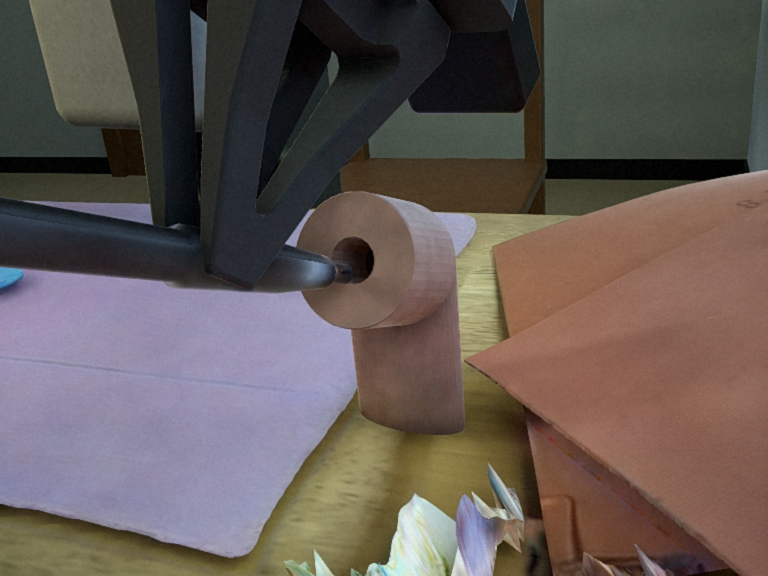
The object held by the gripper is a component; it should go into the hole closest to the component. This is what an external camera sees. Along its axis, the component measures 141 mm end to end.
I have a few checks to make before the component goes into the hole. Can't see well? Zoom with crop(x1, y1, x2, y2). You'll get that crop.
crop(250, 190, 400, 340)
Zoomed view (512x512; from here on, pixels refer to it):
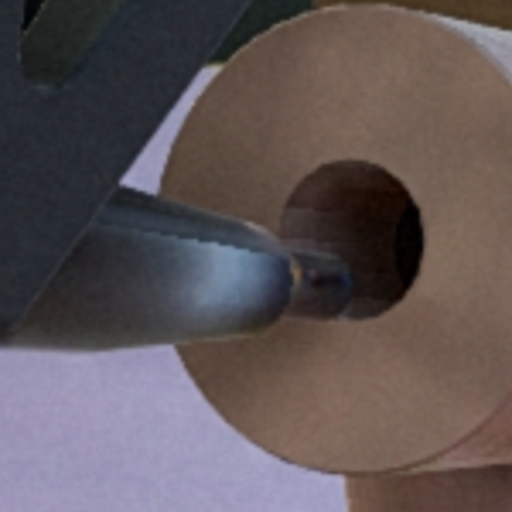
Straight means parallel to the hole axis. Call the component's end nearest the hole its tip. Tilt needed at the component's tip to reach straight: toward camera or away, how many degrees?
Away, 3°
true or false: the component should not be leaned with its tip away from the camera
false
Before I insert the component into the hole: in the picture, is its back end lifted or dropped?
Lifted
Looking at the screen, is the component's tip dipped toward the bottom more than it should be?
Yes
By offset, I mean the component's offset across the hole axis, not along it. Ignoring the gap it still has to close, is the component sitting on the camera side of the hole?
No
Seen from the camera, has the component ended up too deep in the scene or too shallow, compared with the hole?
Too deep
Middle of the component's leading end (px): (323, 287)
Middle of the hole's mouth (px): (350, 240)
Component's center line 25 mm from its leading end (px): (138, 262)
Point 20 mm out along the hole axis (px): (220, 231)
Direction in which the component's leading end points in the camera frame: [0.49, 0.05, 0.87]
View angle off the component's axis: 32°
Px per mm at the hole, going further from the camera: 11.0
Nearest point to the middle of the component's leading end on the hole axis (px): (335, 239)
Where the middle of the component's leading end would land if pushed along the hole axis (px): (338, 287)
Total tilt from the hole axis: 4°
